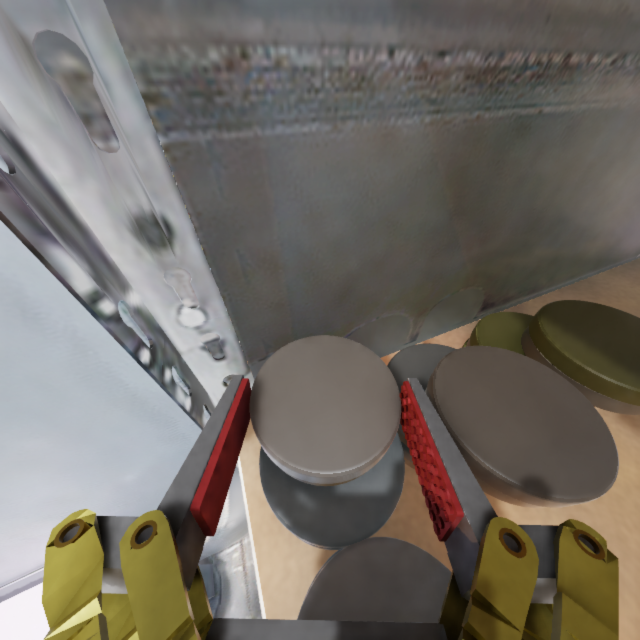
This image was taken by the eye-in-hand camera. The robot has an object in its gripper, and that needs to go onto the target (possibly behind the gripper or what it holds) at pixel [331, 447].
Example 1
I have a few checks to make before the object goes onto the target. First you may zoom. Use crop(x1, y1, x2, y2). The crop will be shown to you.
crop(120, 250, 510, 640)
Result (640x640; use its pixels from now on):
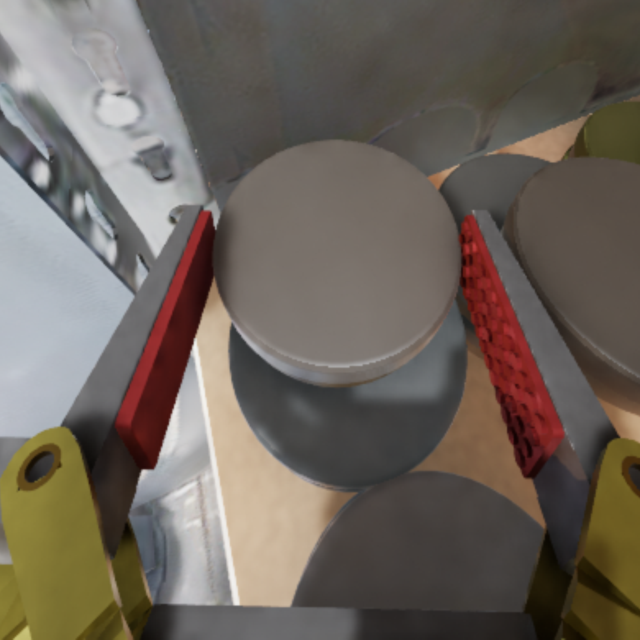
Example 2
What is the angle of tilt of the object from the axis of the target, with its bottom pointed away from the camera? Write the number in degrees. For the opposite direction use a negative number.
0
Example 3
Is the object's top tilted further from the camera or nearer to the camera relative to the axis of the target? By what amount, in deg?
0°
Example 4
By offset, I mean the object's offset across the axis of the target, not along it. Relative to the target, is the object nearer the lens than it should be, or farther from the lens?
Farther
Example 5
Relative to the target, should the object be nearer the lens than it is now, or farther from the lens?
Nearer
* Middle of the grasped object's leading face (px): (335, 263)
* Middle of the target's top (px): (346, 324)
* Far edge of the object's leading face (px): (338, 178)
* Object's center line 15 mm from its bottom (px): (336, 243)
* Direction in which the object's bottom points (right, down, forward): [0.00, 0.71, 0.70]
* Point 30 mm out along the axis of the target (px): (348, 288)
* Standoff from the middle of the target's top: 2.2 mm
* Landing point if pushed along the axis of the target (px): (335, 266)
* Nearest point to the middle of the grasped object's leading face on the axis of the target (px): (346, 322)
